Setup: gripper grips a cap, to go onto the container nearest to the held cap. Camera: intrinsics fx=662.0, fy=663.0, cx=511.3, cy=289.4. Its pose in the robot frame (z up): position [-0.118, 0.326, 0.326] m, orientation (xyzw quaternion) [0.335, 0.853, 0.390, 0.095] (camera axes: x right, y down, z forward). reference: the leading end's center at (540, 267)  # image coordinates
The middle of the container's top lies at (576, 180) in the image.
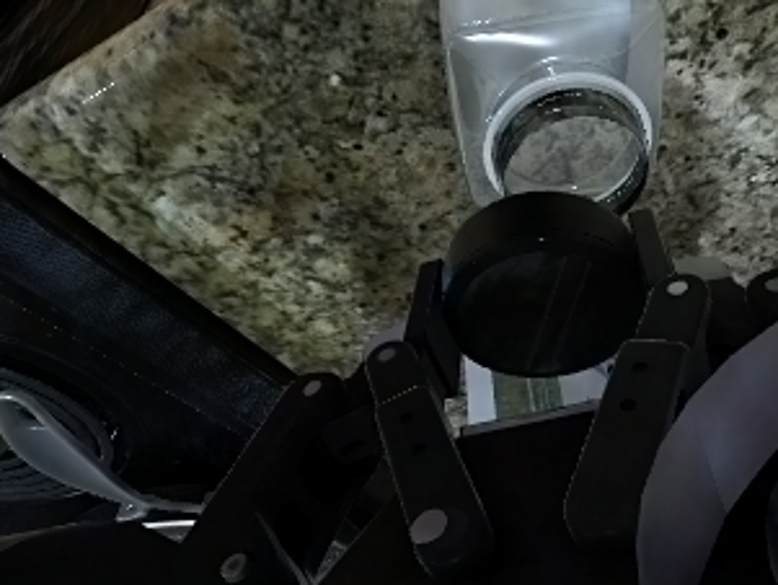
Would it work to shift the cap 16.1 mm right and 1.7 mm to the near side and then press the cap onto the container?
No. Swing the cap's back end 3.0° right and 2.9° to the far side, pivoting on its leading end. Then make that move, and push it straight on.

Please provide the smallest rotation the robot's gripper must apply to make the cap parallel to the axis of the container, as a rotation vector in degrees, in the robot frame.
[-4, -1, 0]

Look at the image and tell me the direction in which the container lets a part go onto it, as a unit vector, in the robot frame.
[0.00, 0.00, -1.00]

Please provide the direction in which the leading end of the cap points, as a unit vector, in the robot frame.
[-0.02, 0.07, -1.00]

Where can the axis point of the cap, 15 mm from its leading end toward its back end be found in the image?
(543, 305)

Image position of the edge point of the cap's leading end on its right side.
(635, 249)

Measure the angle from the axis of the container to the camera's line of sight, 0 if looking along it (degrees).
39.3°

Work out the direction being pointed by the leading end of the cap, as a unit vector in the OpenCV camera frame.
[-0.04, -0.71, 0.71]

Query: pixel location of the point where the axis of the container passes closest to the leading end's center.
(594, 250)

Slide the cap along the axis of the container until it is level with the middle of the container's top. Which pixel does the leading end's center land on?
(527, 196)

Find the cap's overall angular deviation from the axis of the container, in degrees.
4.2°
